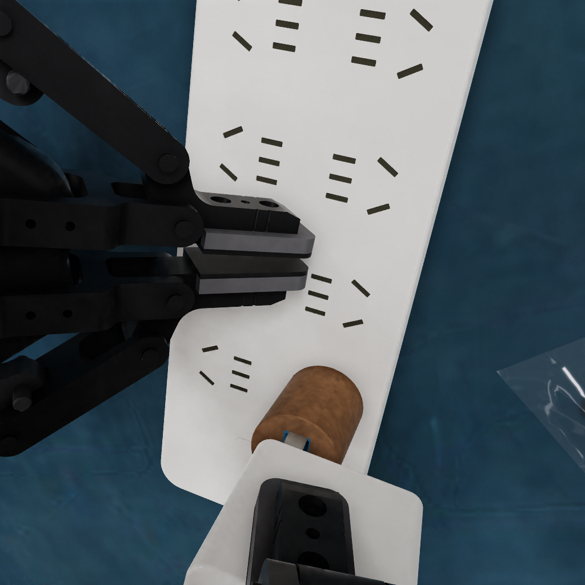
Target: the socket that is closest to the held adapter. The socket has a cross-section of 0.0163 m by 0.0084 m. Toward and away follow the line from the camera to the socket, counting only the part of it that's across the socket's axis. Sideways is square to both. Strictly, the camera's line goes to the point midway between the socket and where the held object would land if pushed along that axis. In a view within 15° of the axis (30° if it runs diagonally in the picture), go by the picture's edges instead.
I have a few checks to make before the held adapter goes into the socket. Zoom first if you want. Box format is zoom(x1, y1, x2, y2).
zoom(240, 380, 370, 510)
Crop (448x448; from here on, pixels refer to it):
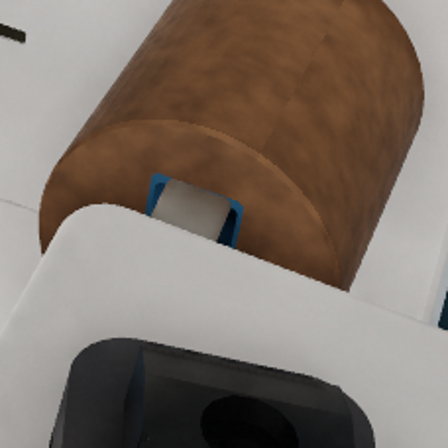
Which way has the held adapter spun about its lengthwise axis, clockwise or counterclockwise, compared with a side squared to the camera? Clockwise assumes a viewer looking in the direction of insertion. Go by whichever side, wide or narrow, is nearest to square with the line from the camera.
Counterclockwise
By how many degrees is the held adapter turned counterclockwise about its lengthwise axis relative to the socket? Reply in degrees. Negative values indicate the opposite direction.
-4
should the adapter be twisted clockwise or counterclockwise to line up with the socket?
counterclockwise
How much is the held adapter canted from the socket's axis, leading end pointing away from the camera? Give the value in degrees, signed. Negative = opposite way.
4
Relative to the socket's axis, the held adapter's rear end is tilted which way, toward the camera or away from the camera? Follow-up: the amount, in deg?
Toward, 4°
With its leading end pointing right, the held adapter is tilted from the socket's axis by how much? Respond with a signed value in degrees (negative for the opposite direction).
-3
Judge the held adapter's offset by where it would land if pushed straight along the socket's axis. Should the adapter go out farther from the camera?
Yes
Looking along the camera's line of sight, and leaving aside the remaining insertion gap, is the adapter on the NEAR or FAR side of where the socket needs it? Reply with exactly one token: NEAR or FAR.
NEAR
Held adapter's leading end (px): (183, 247)
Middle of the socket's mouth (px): (183, 262)
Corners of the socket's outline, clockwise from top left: (155, 180), (238, 210), (210, 342), (131, 312)
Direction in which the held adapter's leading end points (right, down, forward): [0.26, -0.31, 0.91]
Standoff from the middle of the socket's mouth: 3.2 mm
